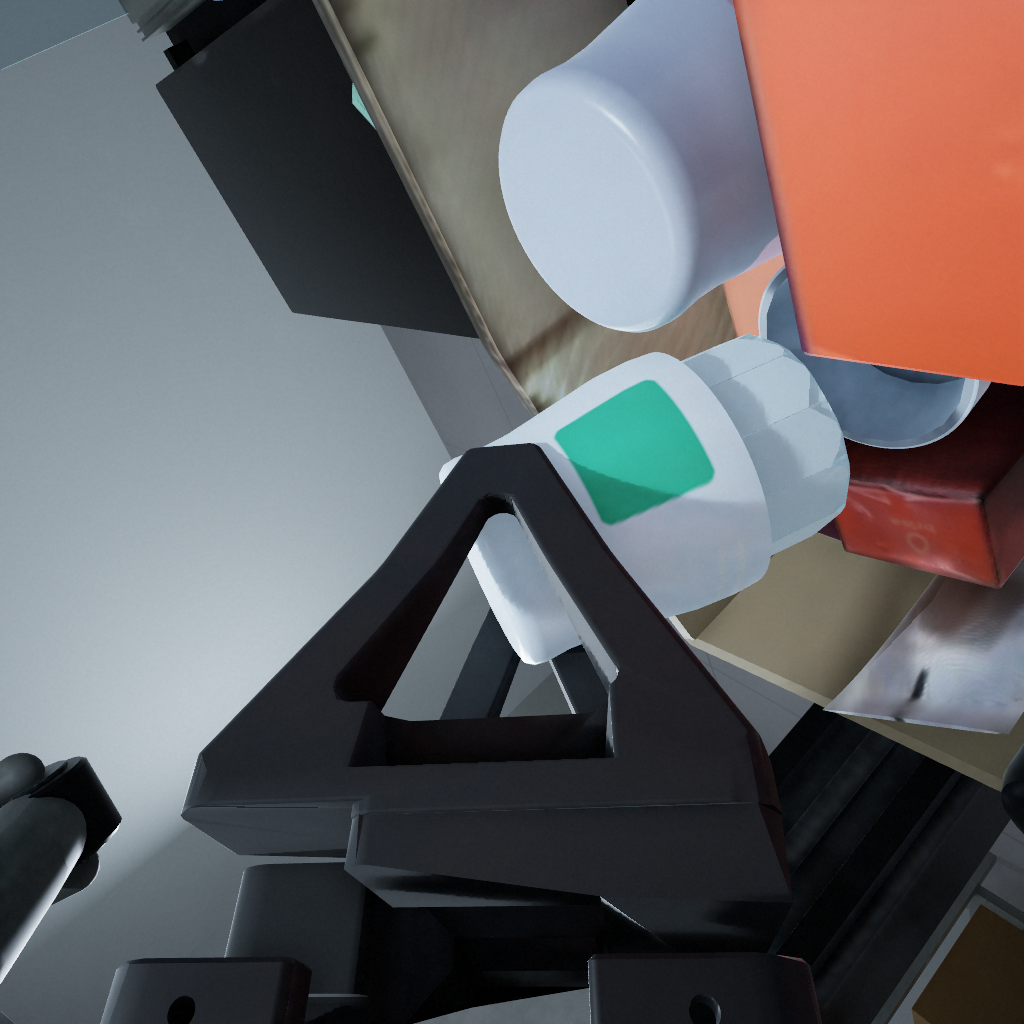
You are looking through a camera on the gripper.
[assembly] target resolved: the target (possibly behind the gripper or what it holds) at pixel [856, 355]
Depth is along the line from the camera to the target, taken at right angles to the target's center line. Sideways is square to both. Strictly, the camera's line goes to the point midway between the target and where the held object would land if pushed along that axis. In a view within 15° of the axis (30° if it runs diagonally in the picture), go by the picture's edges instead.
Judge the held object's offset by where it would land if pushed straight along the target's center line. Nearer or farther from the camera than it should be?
farther
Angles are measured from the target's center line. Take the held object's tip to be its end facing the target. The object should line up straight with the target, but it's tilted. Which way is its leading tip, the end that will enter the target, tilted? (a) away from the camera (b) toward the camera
b
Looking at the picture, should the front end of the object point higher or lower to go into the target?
higher
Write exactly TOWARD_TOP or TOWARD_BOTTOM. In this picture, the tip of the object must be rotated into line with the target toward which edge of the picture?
TOWARD_TOP
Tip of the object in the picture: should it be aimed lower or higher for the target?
higher
